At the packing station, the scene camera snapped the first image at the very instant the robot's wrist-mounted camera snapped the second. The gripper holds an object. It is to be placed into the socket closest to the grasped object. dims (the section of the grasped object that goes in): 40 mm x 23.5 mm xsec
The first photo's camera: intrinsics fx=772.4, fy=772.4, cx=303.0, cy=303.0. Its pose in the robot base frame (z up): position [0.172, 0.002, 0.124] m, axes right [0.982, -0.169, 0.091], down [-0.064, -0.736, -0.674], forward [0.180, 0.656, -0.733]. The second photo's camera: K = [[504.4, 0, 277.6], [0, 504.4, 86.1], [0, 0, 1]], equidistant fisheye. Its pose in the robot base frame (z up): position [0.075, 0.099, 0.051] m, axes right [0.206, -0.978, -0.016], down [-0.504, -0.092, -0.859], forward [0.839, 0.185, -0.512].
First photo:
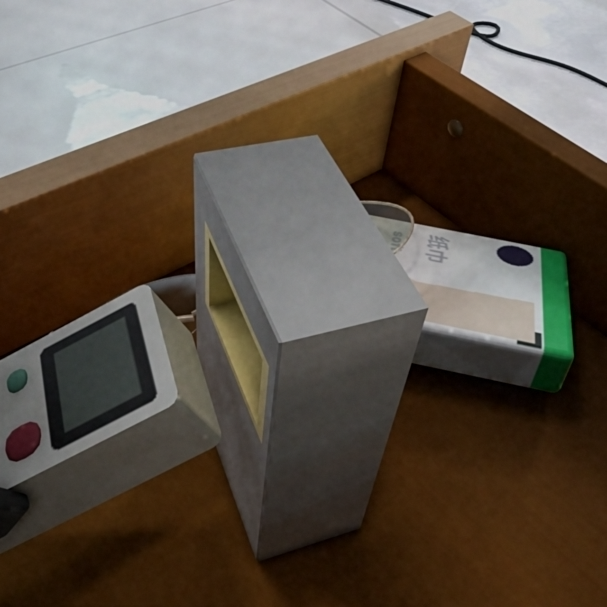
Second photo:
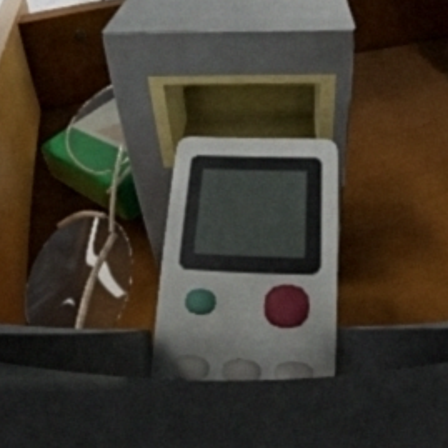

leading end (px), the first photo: [185, 360]
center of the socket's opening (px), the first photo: [232, 330]
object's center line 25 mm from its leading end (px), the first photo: [101, 403]
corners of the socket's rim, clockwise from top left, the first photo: [209, 237], [262, 360], [257, 425], [209, 306]
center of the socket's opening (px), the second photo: [243, 124]
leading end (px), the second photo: [260, 157]
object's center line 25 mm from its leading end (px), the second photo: [254, 248]
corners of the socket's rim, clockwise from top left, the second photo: [162, 84], [320, 82], [318, 160], [175, 161]
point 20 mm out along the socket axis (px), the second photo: [238, 168]
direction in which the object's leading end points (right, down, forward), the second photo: [0.04, -0.84, 0.54]
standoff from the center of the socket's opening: 14.5 mm
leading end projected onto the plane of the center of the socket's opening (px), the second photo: [262, 126]
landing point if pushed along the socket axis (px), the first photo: [239, 347]
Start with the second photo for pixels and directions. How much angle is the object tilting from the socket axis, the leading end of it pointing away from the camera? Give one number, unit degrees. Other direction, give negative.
-27
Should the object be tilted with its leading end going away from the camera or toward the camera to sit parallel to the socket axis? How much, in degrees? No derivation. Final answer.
27° away
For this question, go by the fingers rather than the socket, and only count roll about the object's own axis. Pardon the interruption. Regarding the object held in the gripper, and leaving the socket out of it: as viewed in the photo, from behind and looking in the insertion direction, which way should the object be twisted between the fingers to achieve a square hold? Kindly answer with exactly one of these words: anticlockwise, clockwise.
clockwise
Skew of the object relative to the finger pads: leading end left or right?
right
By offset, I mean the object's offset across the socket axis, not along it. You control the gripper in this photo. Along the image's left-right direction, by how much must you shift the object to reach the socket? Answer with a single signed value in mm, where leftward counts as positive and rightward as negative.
+5.6 mm
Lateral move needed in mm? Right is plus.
-5.6 mm
